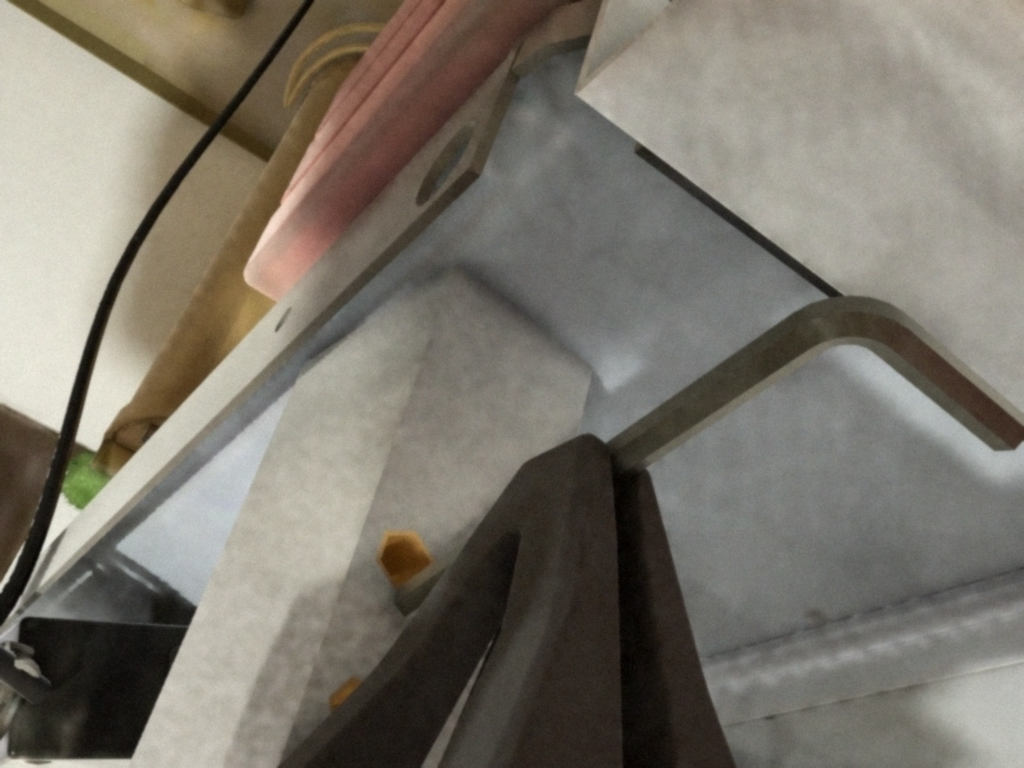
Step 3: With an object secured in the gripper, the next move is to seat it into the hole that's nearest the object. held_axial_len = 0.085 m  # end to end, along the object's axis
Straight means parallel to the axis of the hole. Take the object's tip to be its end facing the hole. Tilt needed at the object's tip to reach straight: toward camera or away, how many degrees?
Away, 6°
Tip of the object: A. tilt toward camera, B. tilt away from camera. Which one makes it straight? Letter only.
B
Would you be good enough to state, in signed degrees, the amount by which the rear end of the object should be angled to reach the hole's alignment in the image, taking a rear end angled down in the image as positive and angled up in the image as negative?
+9°
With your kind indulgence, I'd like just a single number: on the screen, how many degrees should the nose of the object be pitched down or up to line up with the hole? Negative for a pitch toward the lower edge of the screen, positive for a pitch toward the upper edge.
+9°
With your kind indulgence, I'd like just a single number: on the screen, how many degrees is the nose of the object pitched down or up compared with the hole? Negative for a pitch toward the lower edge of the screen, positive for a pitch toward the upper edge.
-9°
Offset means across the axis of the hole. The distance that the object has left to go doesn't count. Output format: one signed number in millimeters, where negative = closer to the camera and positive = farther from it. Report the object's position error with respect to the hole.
-3
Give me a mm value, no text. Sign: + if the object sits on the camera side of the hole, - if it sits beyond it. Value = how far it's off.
3
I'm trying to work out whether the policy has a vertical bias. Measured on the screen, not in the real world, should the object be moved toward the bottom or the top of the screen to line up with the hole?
Top
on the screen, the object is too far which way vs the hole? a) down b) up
a
